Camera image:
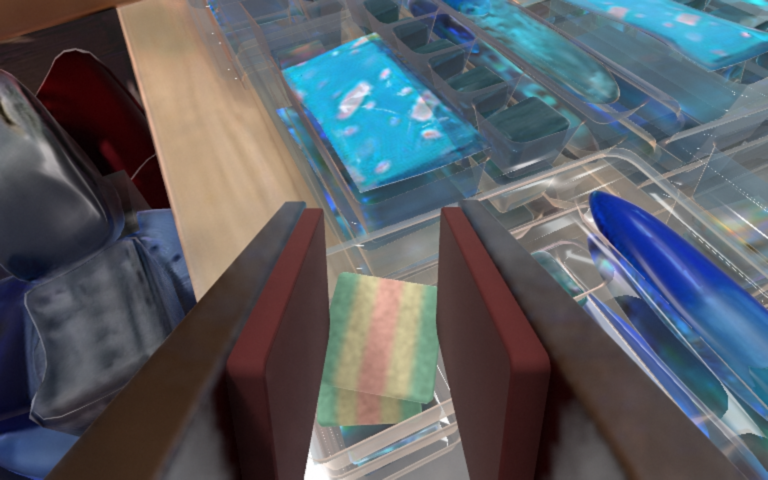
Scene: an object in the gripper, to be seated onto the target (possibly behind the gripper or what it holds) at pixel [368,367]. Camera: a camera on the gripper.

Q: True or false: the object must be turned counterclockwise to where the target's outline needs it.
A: True
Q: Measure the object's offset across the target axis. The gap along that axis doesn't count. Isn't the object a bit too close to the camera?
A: Yes
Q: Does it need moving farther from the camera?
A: Yes.
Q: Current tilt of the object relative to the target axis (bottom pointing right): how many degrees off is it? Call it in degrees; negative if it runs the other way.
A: -4
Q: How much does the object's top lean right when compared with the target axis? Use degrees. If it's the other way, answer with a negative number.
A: 4
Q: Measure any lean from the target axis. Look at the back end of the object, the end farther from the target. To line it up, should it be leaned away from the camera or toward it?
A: Away
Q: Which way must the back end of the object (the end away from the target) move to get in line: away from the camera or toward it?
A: Away from the camera
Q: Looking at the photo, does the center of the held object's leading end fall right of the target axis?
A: yes
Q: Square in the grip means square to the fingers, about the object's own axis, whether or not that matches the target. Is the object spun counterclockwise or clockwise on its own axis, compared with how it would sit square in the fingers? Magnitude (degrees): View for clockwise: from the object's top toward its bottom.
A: clockwise, 11°
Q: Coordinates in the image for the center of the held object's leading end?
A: [382, 336]
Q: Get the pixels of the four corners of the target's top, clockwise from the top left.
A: [321, 324], [415, 318], [422, 419], [314, 424]
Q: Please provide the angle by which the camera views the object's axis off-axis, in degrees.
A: 23°
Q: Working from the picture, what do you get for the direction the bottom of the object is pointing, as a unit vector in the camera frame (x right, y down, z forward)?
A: [-0.01, 0.58, 0.82]
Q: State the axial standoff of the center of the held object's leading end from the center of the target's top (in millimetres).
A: 14 mm
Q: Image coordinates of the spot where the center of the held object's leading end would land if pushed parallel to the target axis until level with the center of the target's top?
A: [386, 367]
